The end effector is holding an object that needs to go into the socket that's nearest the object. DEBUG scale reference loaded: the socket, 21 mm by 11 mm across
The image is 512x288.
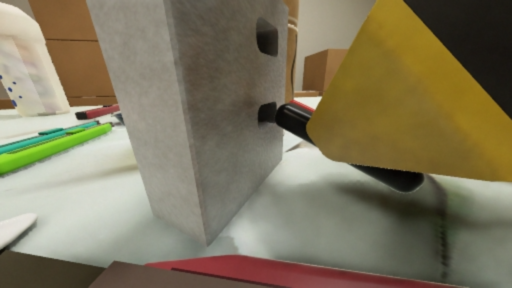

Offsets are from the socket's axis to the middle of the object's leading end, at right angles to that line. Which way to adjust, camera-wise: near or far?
Near.
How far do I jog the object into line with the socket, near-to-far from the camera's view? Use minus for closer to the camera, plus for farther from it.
-2 mm
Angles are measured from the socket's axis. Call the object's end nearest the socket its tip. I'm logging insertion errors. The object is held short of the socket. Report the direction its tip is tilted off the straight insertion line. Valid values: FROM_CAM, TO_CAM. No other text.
TO_CAM
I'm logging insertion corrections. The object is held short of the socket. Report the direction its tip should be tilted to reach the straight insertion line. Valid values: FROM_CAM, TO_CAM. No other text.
FROM_CAM
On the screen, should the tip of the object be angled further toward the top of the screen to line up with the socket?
No
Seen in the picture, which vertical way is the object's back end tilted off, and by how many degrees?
Down, 23°
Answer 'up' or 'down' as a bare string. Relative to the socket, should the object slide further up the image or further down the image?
down
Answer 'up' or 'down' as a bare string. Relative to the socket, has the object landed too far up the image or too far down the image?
up
